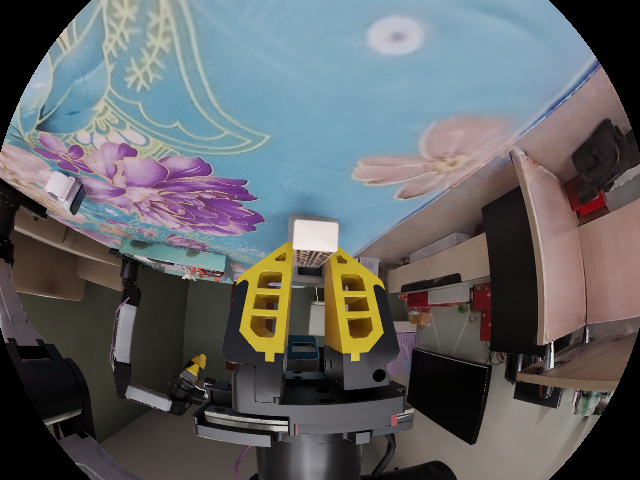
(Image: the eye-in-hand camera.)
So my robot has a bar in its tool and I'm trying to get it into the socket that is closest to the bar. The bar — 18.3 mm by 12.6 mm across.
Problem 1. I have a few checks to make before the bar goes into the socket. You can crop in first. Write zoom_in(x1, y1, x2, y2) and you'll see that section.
zoom_in(260, 180, 360, 280)
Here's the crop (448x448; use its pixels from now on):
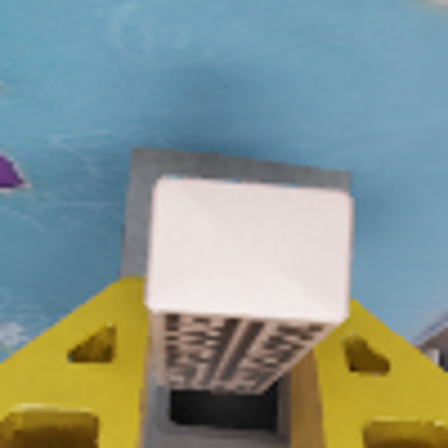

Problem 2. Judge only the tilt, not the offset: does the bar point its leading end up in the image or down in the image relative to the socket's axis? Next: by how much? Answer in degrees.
5° up

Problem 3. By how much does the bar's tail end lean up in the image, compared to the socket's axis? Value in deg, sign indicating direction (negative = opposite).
-5

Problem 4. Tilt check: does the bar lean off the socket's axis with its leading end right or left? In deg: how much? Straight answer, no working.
1° right

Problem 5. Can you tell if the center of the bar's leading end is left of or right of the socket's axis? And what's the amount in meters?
0.004 m left

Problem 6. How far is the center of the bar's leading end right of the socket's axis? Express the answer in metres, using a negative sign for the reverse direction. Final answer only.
-0.004

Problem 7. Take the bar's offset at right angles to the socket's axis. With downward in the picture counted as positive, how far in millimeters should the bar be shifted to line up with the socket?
+4 mm

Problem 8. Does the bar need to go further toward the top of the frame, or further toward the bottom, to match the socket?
Further toward the bottom
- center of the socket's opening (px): (234, 382)
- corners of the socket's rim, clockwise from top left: (174, 331), (300, 342), (295, 434), (167, 424)
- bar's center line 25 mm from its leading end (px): (218, 332)
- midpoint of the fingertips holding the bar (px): (226, 291)
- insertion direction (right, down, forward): [-0.11, 0.28, 0.95]
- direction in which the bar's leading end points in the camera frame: [-0.10, 0.20, 0.98]
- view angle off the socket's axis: 11°

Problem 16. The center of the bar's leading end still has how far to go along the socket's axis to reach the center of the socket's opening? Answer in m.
Unclear when looking along the axis: about 0.000 to 0.012 m. A look from the side would help.
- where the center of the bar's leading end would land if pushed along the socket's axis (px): (209, 359)
